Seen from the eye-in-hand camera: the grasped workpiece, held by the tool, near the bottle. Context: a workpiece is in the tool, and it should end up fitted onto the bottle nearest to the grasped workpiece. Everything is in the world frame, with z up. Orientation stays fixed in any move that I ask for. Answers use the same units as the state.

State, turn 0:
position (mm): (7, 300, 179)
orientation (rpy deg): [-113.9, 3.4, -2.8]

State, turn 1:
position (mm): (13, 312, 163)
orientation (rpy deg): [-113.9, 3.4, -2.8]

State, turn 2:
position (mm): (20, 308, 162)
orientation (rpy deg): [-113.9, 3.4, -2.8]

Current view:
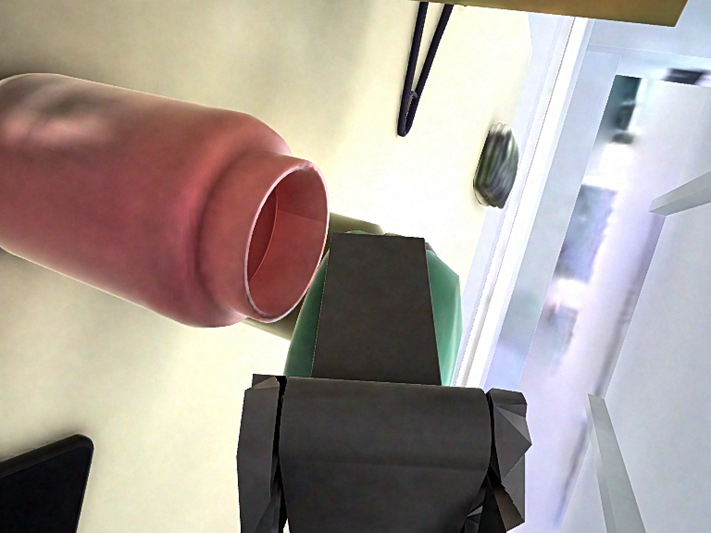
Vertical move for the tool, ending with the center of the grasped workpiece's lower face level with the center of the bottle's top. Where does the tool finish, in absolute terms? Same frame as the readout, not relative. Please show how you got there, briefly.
Now at (20, 308, 162)
Move by (0, 0, -25)
x: 20 + 0 = 20
y: 308 + 0 = 308
z: 162 - 25 = 137
Final answer: (20, 308, 137)

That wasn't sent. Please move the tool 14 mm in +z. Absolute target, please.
(20, 308, 176)
